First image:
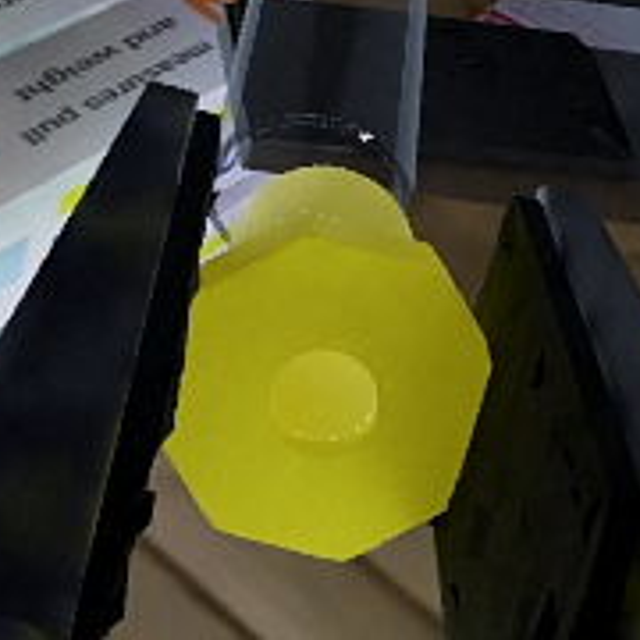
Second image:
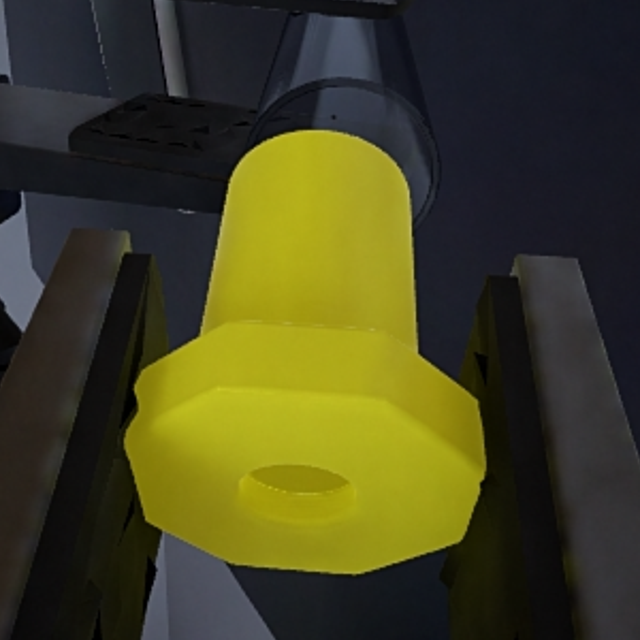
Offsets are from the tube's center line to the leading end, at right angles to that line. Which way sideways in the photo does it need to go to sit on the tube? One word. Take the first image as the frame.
left
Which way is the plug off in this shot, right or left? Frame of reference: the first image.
It's off to the right.
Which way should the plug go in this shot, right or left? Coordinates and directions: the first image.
It should go left.
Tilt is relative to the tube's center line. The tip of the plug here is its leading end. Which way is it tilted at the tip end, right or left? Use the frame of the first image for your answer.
left
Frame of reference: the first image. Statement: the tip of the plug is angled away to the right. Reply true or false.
false
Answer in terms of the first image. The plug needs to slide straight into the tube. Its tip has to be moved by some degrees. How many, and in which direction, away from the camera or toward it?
20 degrees, toward the camera.
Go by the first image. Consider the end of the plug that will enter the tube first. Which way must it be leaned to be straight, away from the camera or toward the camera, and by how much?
Toward the camera, 20°
